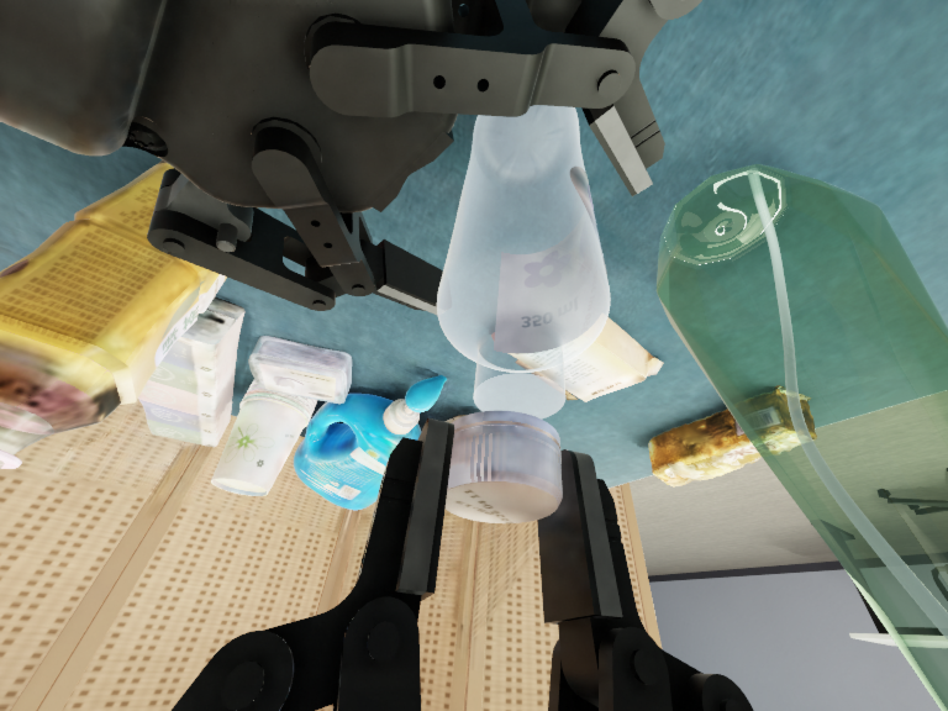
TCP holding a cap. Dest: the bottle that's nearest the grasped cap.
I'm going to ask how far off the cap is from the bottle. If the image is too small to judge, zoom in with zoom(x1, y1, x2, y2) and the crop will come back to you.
zoom(410, 380, 610, 580)
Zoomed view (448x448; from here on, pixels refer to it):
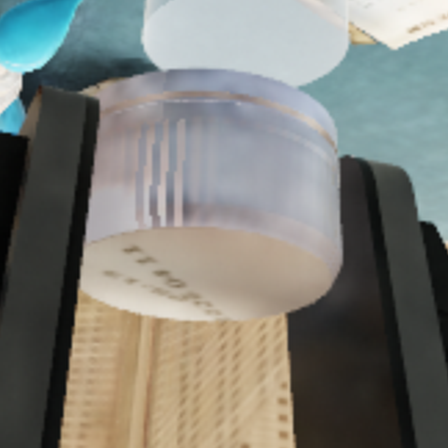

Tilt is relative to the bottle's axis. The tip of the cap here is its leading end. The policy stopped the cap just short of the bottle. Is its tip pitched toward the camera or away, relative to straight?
Its tip is pitched away from the camera.

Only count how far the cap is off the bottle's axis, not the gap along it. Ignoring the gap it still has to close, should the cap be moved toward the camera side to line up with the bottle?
Yes

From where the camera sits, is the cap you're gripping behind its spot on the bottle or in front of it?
Behind
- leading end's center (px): (203, 138)
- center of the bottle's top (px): (244, 44)
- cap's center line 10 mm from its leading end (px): (202, 215)
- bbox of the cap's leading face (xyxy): [73, 66, 335, 195]
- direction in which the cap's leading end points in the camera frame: [0.06, -0.75, 0.66]

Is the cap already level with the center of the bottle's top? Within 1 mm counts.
no
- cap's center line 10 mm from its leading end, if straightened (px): (200, 217)
